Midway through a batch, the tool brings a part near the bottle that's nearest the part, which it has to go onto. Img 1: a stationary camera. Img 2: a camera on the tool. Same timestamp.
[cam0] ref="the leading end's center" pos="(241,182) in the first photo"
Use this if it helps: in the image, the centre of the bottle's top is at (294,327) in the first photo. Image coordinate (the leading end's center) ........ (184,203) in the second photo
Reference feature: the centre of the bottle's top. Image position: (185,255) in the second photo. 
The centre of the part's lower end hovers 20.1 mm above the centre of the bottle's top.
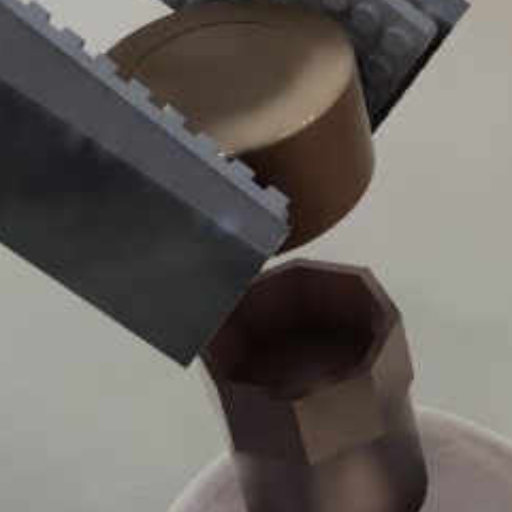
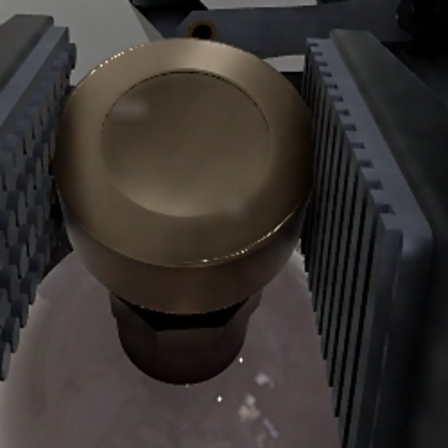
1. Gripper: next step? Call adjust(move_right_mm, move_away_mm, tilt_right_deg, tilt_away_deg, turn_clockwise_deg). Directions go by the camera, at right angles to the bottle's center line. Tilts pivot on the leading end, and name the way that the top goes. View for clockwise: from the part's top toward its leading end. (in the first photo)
adjust(1.6, -1.7, 0, -1, 0)
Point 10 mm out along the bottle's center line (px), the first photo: (276,259)
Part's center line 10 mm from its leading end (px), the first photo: (222,106)
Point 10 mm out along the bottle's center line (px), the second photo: (186,224)
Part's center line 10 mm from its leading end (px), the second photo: (185,161)
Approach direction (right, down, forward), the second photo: [-0.05, 0.49, 0.87]
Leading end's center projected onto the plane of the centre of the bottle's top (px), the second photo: (182,269)
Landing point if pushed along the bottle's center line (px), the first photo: (278,320)
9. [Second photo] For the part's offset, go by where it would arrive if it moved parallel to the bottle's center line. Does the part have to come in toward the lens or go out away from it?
out
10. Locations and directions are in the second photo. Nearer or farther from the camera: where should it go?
farther
